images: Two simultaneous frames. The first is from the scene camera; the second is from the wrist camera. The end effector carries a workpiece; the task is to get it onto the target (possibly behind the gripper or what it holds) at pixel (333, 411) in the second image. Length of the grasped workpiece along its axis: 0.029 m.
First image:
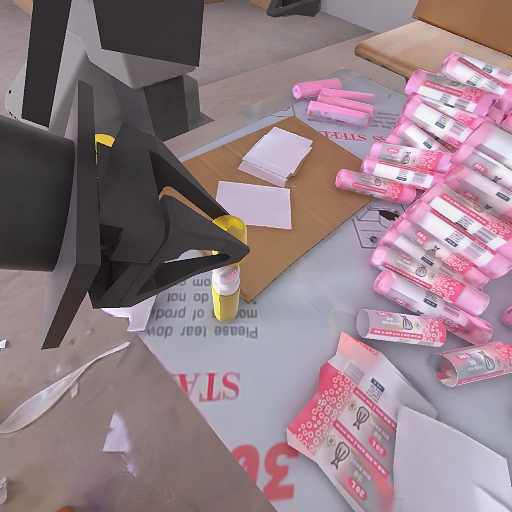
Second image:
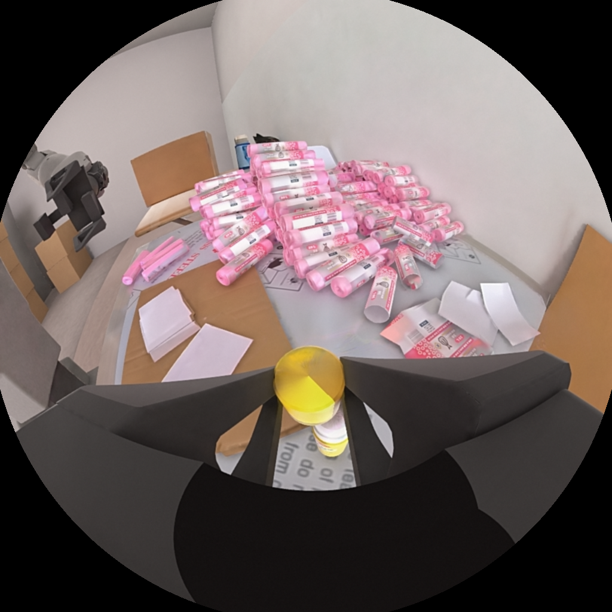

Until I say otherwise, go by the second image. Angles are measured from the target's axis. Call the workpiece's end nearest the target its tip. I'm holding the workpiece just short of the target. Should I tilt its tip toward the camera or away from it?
Toward the camera.
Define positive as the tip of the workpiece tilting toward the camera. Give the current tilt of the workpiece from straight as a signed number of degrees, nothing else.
-5.1
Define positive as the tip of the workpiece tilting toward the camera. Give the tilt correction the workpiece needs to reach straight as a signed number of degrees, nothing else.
5.1
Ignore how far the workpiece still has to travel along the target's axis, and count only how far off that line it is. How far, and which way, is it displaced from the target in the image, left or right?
9.3 mm left
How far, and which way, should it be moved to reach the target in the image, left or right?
9.3 mm right
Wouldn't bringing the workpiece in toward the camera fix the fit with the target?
Yes
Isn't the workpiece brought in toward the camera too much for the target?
No
